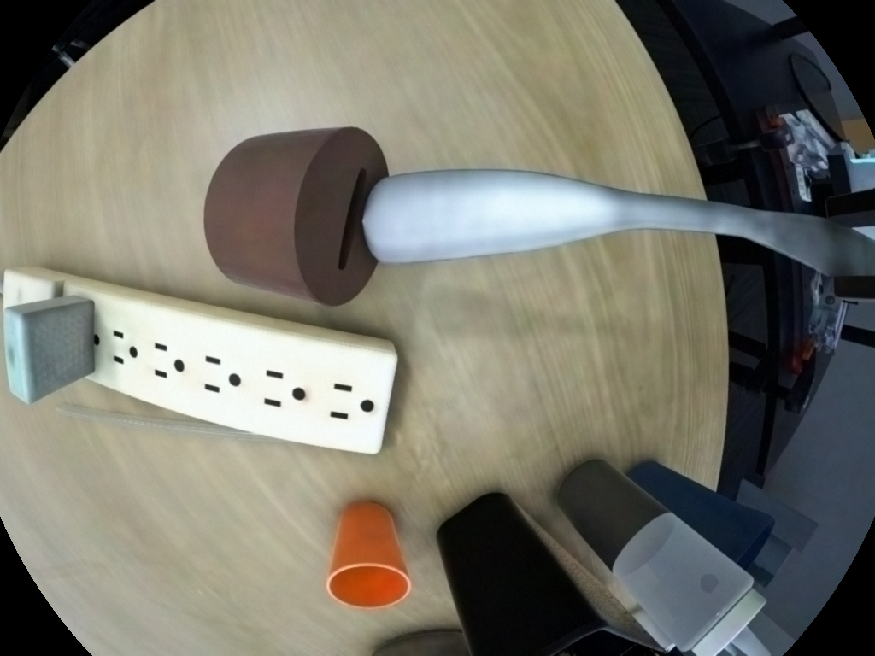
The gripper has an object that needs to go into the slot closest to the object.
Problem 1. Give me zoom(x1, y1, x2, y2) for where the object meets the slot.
zoom(300, 40, 720, 460)
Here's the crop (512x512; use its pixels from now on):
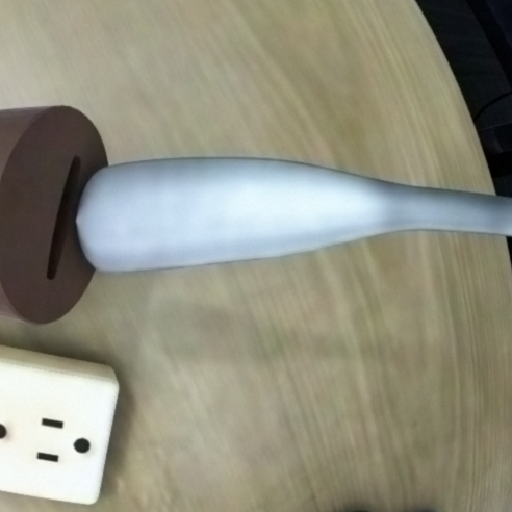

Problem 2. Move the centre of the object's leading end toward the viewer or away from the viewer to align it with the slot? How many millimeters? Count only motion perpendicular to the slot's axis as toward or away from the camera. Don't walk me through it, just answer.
toward, 2.0 mm

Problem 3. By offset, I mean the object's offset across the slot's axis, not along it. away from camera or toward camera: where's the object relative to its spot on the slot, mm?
away from camera, 2.0 mm

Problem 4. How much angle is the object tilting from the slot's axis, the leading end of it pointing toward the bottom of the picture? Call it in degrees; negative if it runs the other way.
12

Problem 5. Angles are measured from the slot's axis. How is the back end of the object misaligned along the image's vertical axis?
Tilted up

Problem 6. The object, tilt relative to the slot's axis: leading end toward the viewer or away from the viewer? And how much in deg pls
toward, 4°

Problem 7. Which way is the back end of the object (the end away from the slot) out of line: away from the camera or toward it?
Away from the camera

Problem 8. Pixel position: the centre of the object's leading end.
(77, 220)

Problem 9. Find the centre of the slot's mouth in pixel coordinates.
(64, 216)

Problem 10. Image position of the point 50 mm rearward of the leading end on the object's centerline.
(333, 210)

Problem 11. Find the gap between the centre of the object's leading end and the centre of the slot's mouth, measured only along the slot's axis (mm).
2.1 mm

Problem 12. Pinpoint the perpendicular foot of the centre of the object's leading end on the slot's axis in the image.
(73, 217)

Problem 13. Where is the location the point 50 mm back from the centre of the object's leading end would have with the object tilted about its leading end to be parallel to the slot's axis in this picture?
(332, 265)

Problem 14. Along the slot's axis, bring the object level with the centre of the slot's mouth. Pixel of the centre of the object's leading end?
(68, 219)

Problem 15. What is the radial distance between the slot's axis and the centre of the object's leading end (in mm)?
2.1 mm
